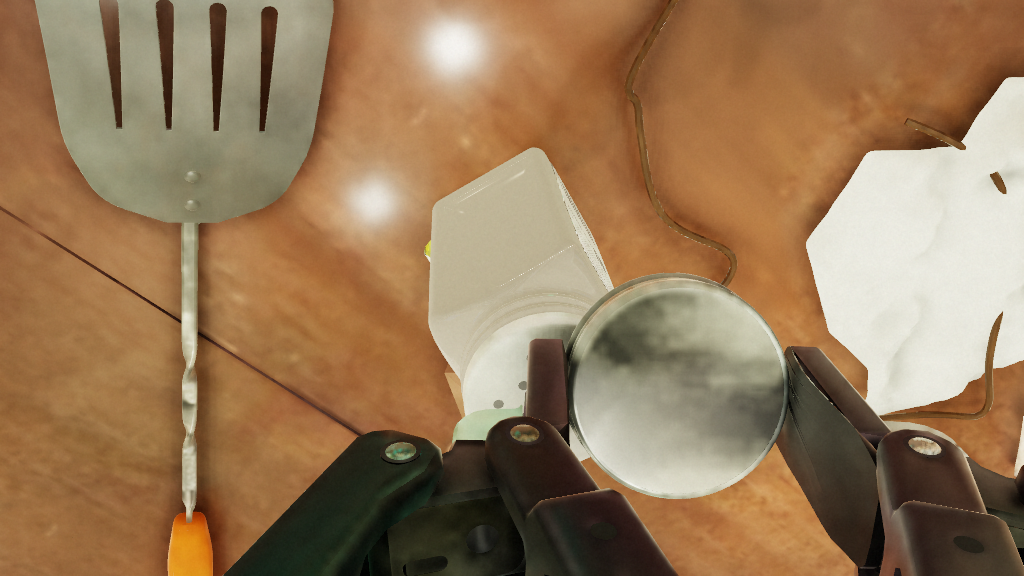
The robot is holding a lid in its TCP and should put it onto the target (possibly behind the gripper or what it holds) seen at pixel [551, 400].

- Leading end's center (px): (668, 380)
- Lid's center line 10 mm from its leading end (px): (678, 390)
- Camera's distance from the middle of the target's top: 17.8 cm
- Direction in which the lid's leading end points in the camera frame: [0.02, -0.08, 1.00]
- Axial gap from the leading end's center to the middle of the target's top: 10 mm
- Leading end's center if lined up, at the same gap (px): (558, 428)
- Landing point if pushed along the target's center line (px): (656, 354)

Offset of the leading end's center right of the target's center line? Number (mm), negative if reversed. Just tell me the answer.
+25

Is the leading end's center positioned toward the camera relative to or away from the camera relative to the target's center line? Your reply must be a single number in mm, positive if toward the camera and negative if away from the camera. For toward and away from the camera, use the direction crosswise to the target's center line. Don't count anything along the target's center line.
+3

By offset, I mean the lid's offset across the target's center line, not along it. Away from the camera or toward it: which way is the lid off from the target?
toward

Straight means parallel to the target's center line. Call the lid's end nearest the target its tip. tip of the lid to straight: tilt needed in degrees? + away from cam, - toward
-23°

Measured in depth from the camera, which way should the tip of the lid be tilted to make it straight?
Toward the camera
